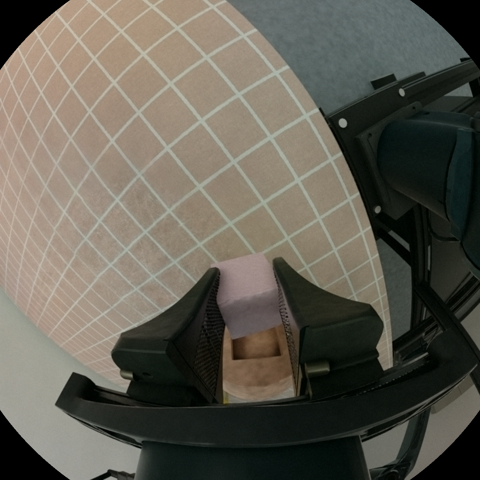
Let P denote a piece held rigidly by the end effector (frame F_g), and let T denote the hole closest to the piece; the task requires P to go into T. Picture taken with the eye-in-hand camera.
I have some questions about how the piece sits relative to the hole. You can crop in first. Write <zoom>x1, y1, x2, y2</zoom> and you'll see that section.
<zoom>180, 250, 340, 410</zoom>
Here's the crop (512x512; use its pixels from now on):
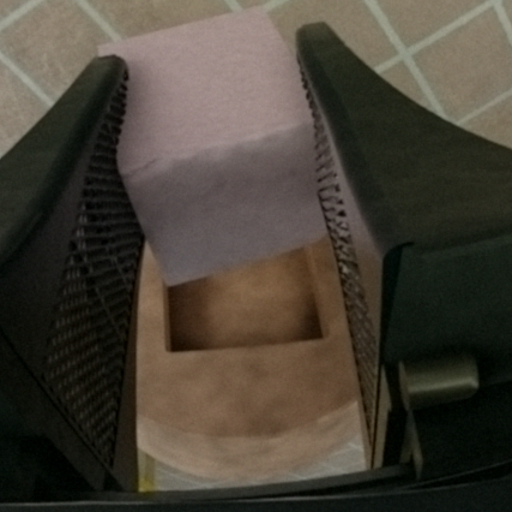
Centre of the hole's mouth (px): x=238, y=278
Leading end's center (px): x=230, y=198
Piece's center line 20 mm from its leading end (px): x=212, y=127
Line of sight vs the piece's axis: 42°
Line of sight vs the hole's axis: 34°
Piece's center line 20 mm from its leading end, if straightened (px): x=223, y=127
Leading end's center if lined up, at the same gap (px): x=231, y=198
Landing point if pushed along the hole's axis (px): x=237, y=278
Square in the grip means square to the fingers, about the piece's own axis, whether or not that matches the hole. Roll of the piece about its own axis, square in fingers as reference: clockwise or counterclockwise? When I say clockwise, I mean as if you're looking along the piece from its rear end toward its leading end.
Counterclockwise
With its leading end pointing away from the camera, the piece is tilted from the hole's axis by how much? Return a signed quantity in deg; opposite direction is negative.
-1
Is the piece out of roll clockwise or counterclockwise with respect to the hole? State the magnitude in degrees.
10° counterclockwise
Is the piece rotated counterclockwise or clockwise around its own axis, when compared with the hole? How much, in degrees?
10° counterclockwise
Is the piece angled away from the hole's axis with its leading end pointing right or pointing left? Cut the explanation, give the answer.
Right
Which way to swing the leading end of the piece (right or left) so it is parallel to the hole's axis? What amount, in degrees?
6° left
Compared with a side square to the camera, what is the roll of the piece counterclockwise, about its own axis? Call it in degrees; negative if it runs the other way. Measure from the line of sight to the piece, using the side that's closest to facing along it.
3
